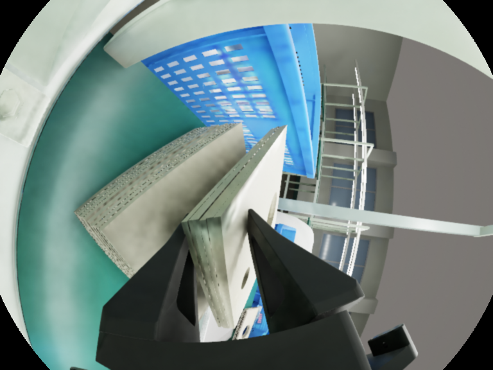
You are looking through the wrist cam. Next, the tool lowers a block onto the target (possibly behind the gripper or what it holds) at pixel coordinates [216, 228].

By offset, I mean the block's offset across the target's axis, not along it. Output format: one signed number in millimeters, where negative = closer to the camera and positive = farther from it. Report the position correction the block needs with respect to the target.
-14.7

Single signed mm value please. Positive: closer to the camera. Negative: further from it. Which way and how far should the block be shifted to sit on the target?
14.7

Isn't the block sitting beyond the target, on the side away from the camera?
Yes

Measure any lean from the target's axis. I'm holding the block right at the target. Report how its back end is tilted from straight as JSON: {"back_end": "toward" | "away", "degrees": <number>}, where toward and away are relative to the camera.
{"back_end": "away", "degrees": 8.4}

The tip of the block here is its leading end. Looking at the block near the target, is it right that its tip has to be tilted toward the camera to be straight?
No

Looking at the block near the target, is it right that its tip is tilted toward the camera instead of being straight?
Yes

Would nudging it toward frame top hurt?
Yes

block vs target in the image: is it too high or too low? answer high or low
high
